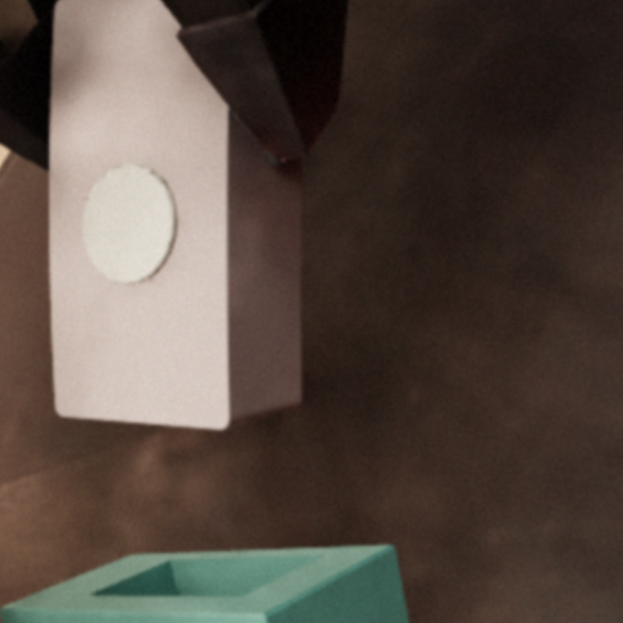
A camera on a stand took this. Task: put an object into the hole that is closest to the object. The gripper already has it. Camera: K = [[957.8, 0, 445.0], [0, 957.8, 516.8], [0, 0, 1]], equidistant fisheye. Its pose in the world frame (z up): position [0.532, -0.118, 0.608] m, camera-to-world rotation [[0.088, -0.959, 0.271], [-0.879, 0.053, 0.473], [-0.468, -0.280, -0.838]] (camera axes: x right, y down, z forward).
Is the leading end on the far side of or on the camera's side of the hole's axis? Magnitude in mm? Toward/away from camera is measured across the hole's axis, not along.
1.2 mm to the camera's side
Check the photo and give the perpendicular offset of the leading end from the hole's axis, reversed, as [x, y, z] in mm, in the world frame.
[-0.1, 1.8, 0.1]
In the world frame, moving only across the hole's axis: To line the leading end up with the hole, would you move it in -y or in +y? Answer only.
+y
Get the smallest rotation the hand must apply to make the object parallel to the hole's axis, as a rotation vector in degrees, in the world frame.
[-6, -1, 10]
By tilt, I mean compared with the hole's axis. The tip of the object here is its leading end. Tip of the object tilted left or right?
Left
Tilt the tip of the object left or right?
Right
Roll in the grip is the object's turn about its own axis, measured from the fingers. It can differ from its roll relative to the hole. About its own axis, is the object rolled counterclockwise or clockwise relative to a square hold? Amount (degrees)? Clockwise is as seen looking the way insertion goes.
4 degrees counterclockwise
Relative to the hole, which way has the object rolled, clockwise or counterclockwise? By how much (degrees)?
6 degrees counterclockwise
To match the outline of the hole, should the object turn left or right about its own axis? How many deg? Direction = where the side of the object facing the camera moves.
6 degrees left
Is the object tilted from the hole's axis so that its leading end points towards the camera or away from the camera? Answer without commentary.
away
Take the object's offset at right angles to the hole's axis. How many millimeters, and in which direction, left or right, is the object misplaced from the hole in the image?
1.4 mm, right
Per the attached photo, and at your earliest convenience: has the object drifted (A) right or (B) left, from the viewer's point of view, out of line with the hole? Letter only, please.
A
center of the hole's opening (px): [202, 576]
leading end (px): [176, 412]
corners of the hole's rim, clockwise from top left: [86, 595], [170, 559], [324, 555], [242, 596]
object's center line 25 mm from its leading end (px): [173, 256]
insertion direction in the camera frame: [0.16, 0.97, 0.20]
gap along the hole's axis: 27.2 mm
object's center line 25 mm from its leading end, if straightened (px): [149, 260]
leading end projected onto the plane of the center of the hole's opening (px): [210, 575]
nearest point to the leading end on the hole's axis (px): [168, 414]
